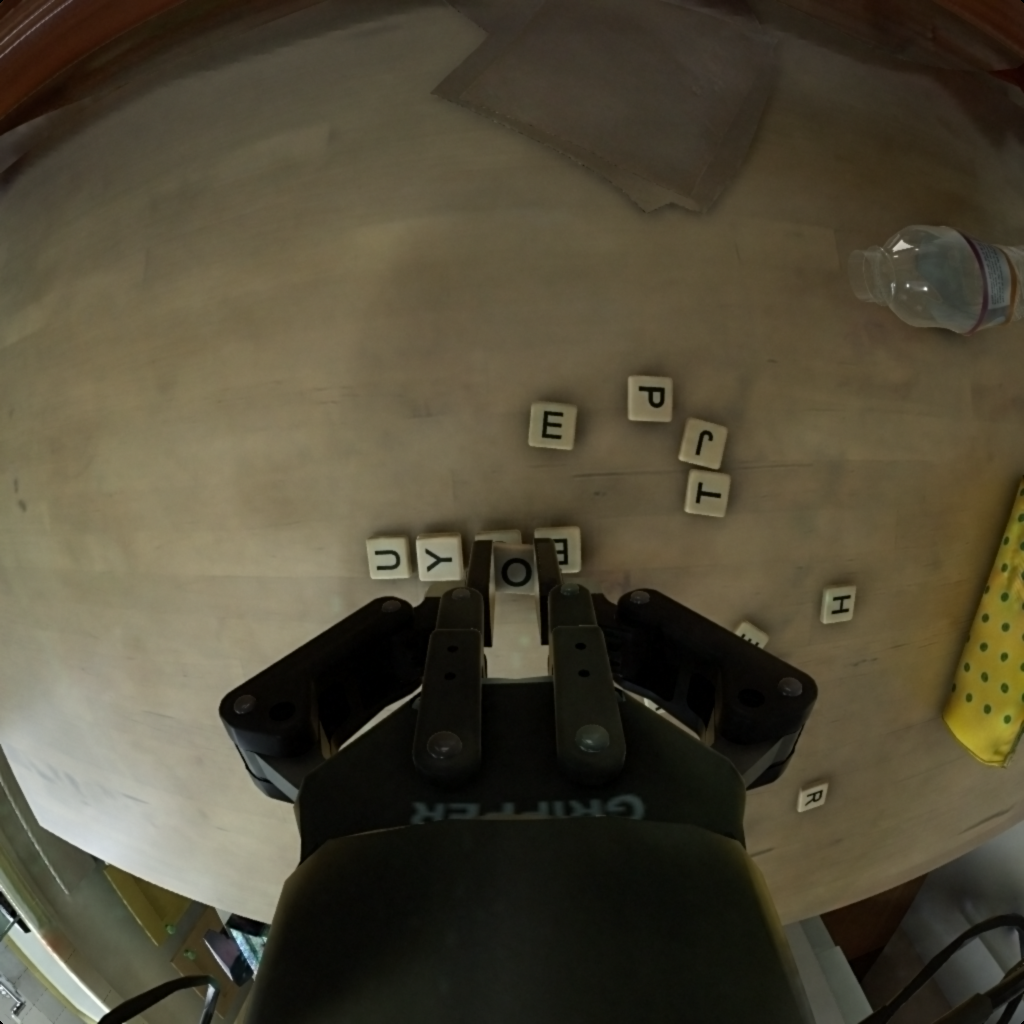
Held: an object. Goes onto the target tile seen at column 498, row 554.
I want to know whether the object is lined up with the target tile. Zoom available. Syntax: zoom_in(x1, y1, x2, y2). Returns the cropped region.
zoom_in(450, 450, 610, 610)
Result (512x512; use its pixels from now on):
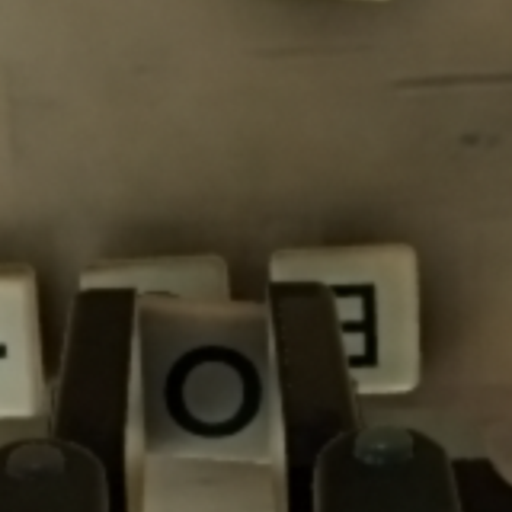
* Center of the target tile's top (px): (155, 335)
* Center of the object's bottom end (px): (212, 372)
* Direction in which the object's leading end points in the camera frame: [0.03, -0.37, 0.93]
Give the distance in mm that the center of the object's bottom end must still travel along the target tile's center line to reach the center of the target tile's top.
Unclear when looking along the axis: probably 7 to 28 mm. A look from the side would help.
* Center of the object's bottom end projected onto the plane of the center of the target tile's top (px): (219, 327)
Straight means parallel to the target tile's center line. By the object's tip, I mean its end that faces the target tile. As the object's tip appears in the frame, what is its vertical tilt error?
Tip tilted up
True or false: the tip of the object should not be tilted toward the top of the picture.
True
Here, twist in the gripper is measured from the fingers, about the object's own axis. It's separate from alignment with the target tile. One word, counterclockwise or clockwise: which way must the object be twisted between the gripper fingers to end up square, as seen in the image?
counterclockwise
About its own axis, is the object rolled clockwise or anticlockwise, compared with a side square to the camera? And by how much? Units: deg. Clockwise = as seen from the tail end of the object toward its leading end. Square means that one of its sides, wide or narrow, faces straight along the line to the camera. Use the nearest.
Clockwise, 1°
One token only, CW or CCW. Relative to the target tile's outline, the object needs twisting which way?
CCW
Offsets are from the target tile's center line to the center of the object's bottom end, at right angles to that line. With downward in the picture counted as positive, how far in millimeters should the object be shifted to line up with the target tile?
+1.1 mm
